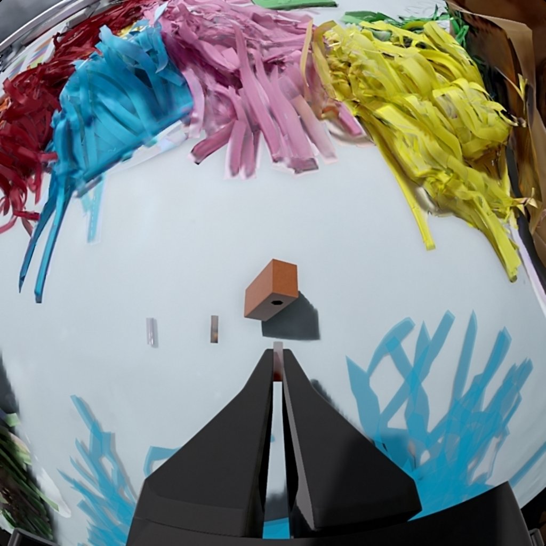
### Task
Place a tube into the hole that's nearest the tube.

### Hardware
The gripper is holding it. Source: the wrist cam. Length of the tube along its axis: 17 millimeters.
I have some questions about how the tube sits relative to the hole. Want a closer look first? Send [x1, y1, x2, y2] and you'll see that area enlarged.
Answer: [230, 270, 360, 400]
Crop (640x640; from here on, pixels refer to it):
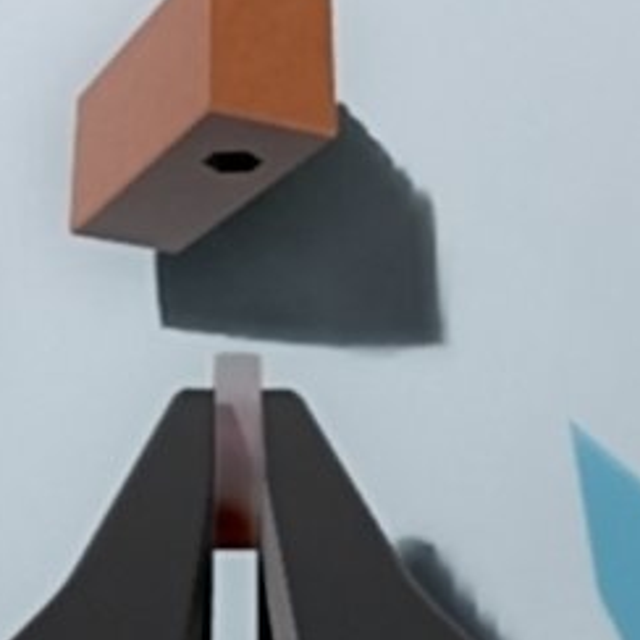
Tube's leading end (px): (237, 356)
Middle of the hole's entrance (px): (232, 162)
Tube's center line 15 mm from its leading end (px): (236, 529)
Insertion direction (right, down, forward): [0.01, -0.87, 0.50]
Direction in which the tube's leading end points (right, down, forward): [0.01, -0.92, 0.40]
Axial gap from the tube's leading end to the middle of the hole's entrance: 17.3 mm
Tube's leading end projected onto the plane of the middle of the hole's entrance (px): (238, 172)
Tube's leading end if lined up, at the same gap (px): (231, 349)
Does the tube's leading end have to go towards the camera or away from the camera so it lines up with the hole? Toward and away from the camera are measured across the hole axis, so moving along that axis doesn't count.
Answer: Towards
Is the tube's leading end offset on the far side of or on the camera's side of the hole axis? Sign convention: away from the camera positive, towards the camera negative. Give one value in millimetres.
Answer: 2.3
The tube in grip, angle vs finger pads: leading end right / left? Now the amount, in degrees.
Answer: 0.0 deg
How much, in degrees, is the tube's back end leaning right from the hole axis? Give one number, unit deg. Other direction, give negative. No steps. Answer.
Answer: 0.0
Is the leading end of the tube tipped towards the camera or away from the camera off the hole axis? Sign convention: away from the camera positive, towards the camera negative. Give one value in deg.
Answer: -6.1
